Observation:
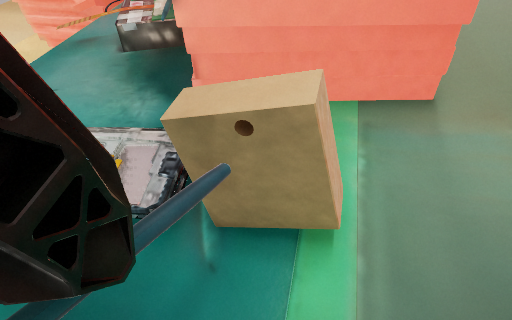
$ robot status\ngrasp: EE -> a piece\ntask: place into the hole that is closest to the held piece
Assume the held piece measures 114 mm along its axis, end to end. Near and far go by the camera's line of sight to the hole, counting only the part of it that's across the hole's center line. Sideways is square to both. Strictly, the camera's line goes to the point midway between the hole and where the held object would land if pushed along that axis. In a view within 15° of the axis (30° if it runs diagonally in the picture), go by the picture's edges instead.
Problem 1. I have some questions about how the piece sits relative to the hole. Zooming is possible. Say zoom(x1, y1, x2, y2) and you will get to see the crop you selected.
zoom(160, 80, 340, 260)
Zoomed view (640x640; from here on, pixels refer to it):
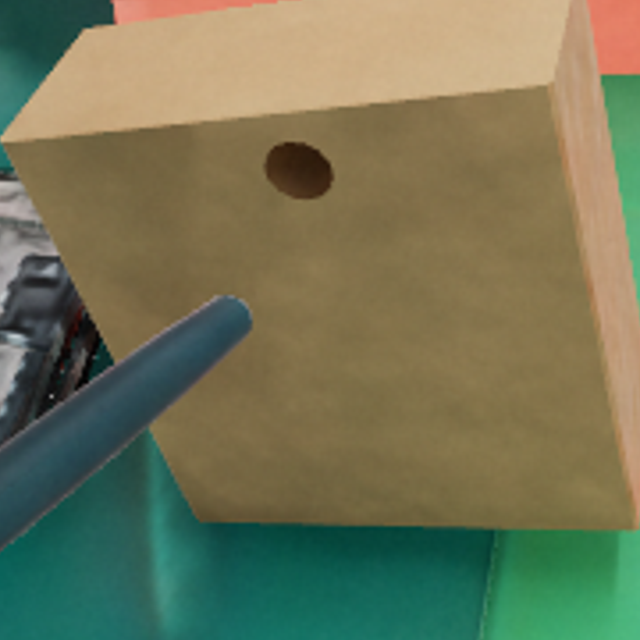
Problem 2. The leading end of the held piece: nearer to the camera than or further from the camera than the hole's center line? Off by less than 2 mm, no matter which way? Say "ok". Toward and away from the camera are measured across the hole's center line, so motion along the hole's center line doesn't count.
ok
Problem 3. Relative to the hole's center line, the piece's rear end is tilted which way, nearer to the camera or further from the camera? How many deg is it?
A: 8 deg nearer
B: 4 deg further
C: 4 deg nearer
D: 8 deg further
A
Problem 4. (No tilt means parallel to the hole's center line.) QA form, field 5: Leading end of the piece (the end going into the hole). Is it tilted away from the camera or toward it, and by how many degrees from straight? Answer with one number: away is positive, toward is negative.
8°
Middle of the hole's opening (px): [298, 171]
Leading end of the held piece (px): [236, 313]
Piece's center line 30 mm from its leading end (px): [47, 461]
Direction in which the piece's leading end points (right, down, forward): [0.47, -0.40, 0.79]
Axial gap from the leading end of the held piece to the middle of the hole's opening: 25.0 mm
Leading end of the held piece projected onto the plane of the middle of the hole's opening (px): [300, 172]
